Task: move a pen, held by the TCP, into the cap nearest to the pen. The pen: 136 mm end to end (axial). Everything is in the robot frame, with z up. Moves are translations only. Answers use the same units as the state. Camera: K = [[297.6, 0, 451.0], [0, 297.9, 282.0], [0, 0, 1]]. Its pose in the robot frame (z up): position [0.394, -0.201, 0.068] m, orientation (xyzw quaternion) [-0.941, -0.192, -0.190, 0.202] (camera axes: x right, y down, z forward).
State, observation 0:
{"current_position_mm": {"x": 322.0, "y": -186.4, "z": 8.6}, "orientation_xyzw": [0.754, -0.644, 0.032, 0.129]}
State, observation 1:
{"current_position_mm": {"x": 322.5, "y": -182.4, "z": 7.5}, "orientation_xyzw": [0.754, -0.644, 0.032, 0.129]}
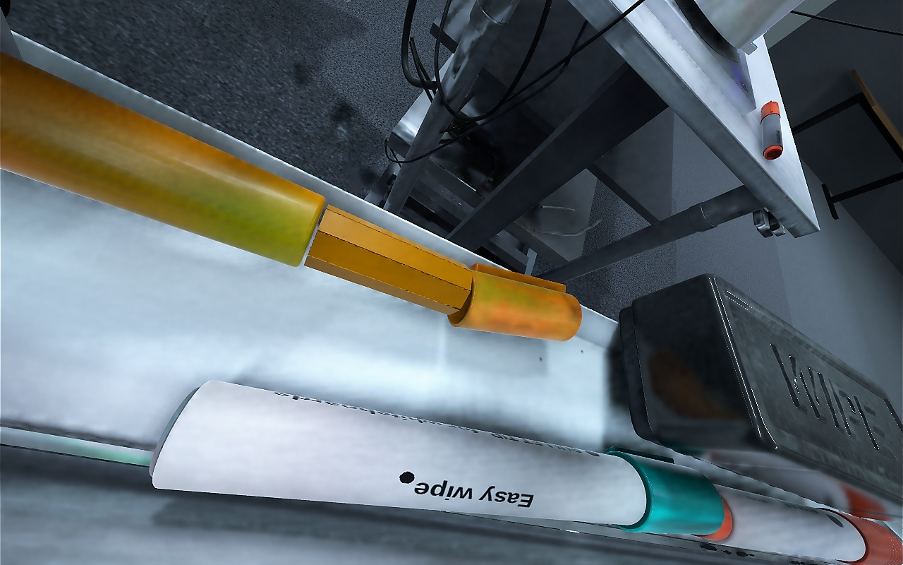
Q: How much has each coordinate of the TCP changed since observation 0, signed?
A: {"x": 0.5, "y": 4.0, "z": -1.1}
